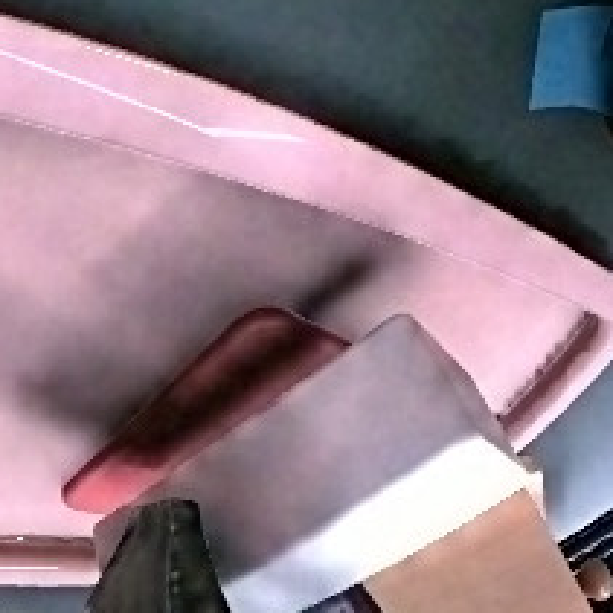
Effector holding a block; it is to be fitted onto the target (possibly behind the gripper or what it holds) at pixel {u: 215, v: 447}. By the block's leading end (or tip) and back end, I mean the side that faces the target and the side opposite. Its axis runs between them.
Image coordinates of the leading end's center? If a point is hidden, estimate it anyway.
[274, 451]
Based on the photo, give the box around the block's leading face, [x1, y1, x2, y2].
[89, 301, 464, 544]
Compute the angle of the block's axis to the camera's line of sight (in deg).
61°
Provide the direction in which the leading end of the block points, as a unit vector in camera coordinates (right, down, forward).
[-0.28, -0.70, 0.66]
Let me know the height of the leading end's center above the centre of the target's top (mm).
17.1 mm
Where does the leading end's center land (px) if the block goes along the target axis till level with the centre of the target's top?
[248, 380]
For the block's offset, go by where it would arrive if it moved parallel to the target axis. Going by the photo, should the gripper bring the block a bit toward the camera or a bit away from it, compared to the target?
A bit away from the camera, 21.5 mm.
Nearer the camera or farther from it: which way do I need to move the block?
Farther from it.
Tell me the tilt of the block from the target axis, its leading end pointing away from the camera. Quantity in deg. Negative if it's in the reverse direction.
1
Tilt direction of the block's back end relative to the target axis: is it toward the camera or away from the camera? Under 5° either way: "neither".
neither
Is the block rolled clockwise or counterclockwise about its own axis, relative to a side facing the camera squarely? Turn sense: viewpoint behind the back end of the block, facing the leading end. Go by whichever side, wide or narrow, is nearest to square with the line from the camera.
Counterclockwise
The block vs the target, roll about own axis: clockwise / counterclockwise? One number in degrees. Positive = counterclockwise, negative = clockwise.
-7
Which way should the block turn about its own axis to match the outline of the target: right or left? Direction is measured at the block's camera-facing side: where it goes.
Left
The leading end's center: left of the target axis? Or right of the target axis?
Right
